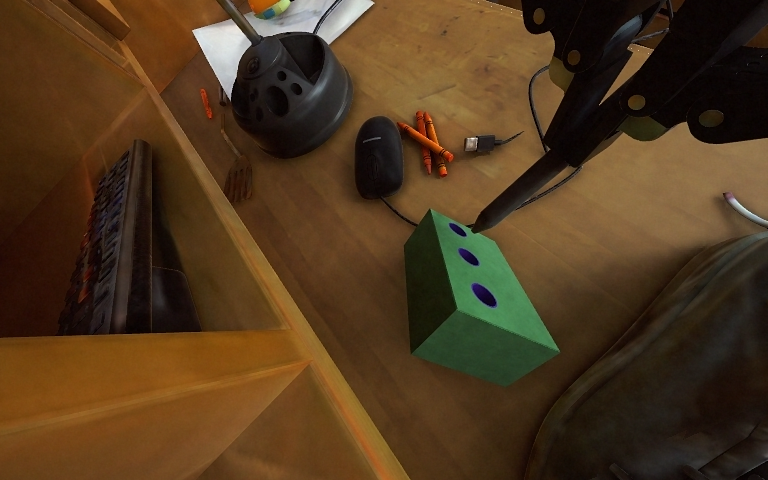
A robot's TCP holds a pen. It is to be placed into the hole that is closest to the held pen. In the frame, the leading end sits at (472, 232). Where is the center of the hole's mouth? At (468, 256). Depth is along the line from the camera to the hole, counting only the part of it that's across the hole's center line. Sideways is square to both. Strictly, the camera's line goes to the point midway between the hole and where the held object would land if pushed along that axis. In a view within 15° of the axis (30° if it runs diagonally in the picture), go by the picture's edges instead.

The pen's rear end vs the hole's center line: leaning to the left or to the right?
Right
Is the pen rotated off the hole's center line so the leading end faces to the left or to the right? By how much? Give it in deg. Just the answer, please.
8.4 deg left
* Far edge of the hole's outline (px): (471, 253)
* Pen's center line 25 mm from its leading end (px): (504, 204)
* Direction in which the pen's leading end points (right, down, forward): [-0.57, 0.63, 0.52]
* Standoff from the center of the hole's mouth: 15.9 mm
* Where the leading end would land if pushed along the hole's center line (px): (457, 250)
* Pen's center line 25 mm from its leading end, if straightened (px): (499, 200)
